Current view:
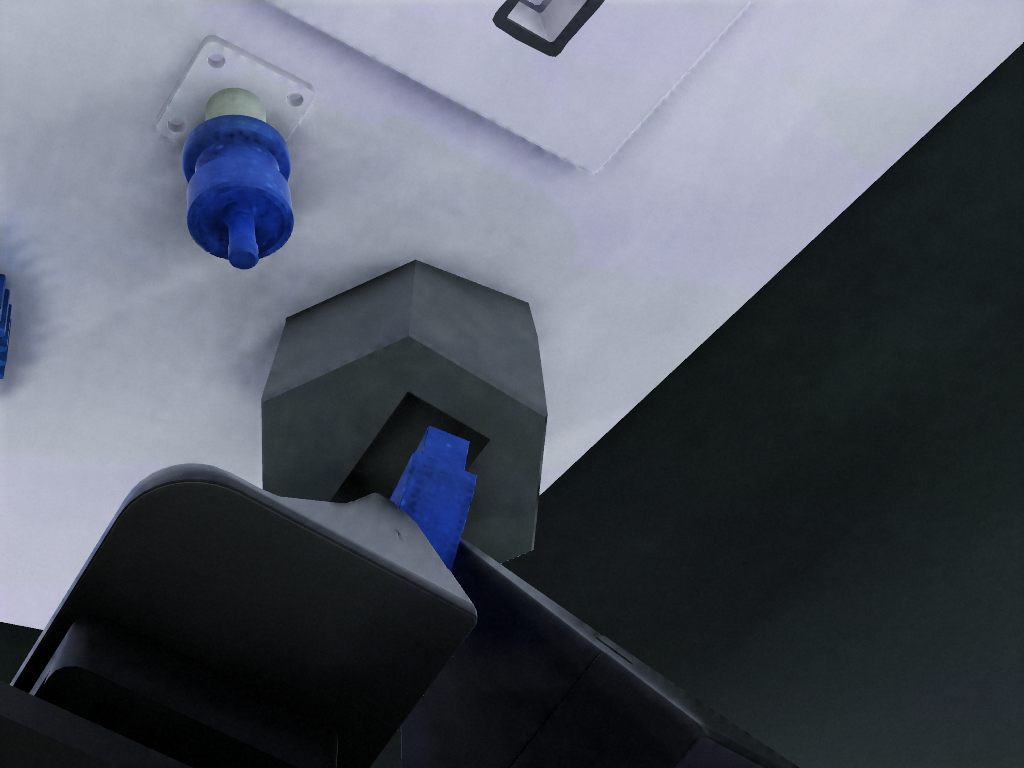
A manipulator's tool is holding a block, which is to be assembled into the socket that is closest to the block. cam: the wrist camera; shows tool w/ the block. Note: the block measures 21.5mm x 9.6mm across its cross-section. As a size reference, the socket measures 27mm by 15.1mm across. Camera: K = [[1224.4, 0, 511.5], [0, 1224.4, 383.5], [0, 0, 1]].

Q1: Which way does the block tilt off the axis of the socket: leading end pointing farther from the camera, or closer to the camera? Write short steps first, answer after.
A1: Leading end at (426, 477)
10 mm back along its center line: (417, 521)
If it were straight, that would be at (424, 513)
The difference has a component of 8.2 px farther from the camera
At about 5.87 px/mm, that's 8.2 / 5.87 = 1.4 mm
Its tail end leans asin(1.4 / 10) = 8° that way, so its leading end points closer to the camera
Answer: Closer
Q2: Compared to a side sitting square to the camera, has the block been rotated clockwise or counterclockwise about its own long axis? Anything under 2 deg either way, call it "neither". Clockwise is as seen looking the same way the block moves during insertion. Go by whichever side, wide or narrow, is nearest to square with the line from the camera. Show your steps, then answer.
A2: Across its leading end, its midline runs from (405, 469) to (446, 485)
Square to the camera, that would run from (404, 473) to (447, 481)
So it's rolled about 13° clockwise
Answer: Clockwise
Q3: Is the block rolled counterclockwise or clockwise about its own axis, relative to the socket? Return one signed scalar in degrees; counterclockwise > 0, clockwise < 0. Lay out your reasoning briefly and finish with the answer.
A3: Across its leading end, its midline runs from (405, 469) to (446, 485)
Matched to the socket, that would run from (407, 467) to (444, 488)
So it's rolled about 10° counterclockwise
Answer: 10
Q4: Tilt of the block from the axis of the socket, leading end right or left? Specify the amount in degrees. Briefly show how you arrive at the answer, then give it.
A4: Leading end at (426, 477)
10 mm back along its center line: (417, 521)
If it were straight, that would be at (424, 513)
The difference has a component of 6.3 px left
At about 6.97 px/mm, that's 6.3 / 6.97 = 0.9 mm
Its tail end leans asin(0.9 / 10) = 5° that way, so its leading end points right
Answer: 5 deg right
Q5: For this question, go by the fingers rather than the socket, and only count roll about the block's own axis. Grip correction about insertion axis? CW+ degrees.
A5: +10°
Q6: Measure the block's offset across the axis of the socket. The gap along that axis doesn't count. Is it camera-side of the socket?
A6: Yes.
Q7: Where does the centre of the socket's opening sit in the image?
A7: (402, 479)
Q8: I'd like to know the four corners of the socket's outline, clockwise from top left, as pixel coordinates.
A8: (407, 391), (490, 439), (397, 560), (316, 517)
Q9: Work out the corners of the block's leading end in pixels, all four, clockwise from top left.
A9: (428, 425), (469, 441), (423, 527), (384, 512)
